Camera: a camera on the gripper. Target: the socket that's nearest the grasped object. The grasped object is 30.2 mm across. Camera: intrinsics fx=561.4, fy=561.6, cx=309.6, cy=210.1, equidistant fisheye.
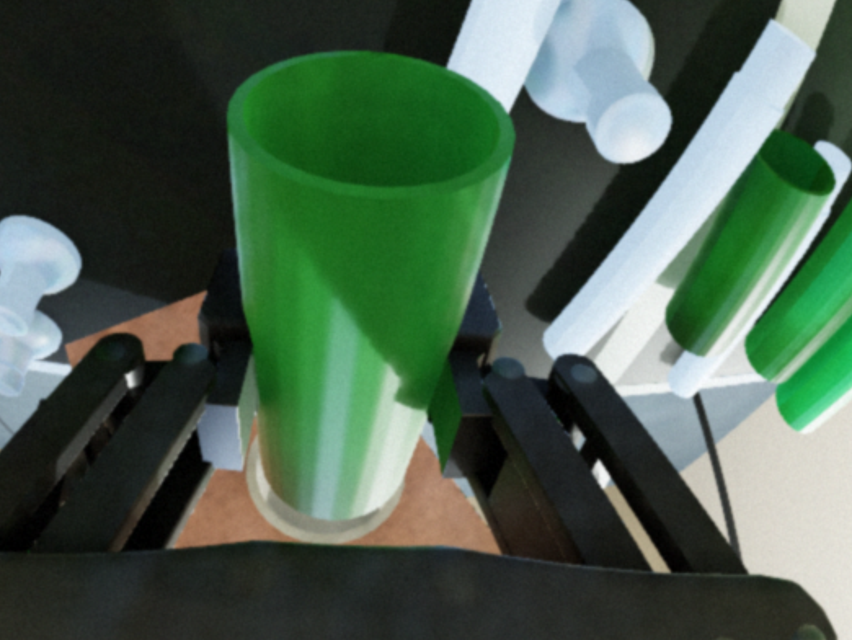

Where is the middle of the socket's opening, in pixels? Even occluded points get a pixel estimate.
(326, 468)
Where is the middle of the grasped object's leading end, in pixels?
(334, 452)
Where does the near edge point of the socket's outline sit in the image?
(319, 534)
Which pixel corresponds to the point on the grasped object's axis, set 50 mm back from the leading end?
(353, 293)
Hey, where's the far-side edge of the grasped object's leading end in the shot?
(339, 391)
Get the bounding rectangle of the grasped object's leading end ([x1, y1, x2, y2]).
[260, 391, 407, 520]
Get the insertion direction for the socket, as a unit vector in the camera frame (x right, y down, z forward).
[0.00, 0.72, 0.69]
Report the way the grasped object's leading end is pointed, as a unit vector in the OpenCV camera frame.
[-0.02, 0.77, 0.64]
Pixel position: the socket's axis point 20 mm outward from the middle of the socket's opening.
(328, 437)
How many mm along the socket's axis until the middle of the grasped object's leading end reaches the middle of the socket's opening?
24.5 mm
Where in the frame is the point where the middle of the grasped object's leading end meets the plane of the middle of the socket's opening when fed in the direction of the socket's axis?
(330, 487)
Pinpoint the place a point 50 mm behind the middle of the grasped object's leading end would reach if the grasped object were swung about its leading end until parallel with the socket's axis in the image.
(348, 313)
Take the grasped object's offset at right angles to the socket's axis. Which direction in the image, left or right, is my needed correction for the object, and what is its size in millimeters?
Left, 1.5 mm
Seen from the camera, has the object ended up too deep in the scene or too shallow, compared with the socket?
Too shallow
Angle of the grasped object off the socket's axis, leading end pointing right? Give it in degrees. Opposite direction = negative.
-1
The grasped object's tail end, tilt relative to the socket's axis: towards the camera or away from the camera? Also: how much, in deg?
Away, 4 deg
